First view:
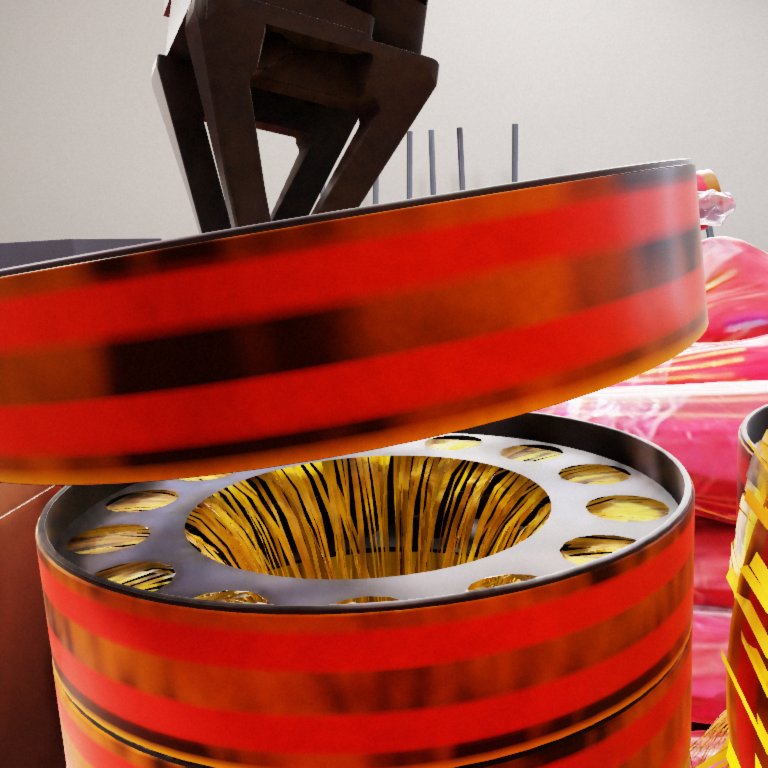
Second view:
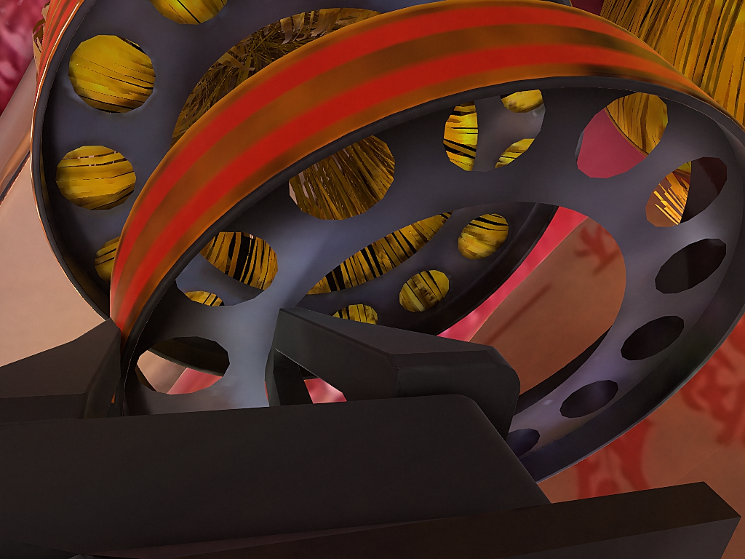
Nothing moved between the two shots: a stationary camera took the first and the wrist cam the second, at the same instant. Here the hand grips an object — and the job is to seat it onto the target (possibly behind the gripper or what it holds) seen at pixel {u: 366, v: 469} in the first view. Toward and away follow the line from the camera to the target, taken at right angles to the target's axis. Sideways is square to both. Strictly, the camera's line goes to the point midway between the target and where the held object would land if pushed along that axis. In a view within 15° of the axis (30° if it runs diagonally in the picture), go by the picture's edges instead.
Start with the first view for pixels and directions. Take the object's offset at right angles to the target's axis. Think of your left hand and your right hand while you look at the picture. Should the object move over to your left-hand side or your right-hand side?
It should move over to the right-hand side.
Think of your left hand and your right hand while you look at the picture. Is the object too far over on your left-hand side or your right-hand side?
It's too far over on the left-hand side.
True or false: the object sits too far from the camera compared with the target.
False
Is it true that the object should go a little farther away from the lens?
Yes
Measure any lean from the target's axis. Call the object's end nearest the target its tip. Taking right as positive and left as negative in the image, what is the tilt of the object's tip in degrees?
6°
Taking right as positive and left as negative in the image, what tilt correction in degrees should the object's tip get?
-6°
